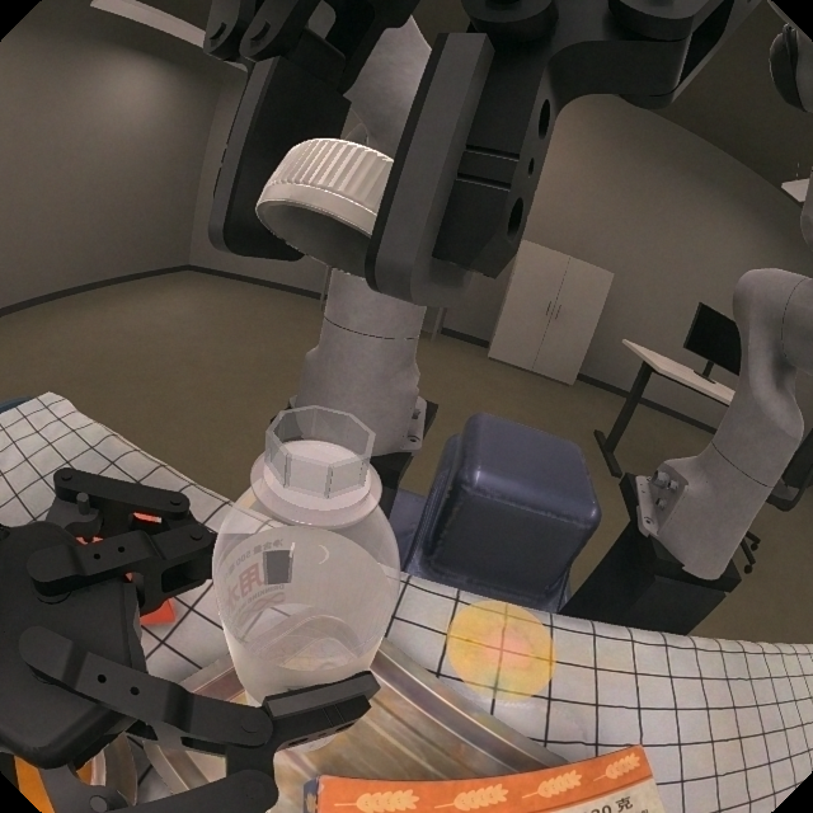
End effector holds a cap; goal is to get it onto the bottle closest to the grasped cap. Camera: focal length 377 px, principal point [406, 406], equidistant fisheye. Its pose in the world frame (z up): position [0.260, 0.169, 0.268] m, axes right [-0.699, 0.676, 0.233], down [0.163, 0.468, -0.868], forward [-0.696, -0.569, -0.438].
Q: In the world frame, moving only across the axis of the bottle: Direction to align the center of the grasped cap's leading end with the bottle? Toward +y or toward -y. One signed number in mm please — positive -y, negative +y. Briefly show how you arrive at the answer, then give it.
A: Move to the right ≈ 3.8 mm, along [-0.81, 0.58, 0.00]
Move further from the camera ≈ 5.3 mm, along [-0.58, -0.81, 0.00]
y: 3.8 × 0.58 + 5.3 × -0.81 = -2.1 mm
Answer: 2.1
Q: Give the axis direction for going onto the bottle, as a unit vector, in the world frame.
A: [0.00, 0.00, -1.00]
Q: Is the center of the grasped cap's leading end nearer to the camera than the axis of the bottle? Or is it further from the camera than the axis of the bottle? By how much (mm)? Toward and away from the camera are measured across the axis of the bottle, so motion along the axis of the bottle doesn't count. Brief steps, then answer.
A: Bottom at [332, 246], bottle at [321, 432]
Gap along the axis ≈ 39.1 mm
Pushed straight on, it lands at [301, 444]
Its miss has a component of 13.8 px nearer to the camera
Scale that way ≈ 2.63 px/mm
Offset = 13.8 / 2.63 = 5.2 mm
Answer: 5.2 mm nearer
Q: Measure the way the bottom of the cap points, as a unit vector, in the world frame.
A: [0.42, 0.14, -0.90]
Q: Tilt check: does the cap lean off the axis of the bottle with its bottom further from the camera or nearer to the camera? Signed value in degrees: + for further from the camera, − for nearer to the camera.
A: -22
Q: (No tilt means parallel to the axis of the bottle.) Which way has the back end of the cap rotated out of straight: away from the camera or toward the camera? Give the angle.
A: Away from the camera, 22°
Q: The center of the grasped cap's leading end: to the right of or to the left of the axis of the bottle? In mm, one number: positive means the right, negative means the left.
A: -3.8
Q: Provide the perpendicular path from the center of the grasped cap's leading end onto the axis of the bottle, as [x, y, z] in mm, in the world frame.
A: [-6.2, -2.1, 0.0]
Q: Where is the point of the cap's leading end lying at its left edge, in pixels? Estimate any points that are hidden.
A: [255, 214]
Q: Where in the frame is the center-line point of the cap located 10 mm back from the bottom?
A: [358, 198]
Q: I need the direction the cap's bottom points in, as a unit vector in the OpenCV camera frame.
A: [-0.41, 0.91, 0.02]
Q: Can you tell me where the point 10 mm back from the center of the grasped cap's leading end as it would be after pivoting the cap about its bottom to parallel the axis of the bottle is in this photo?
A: [345, 188]
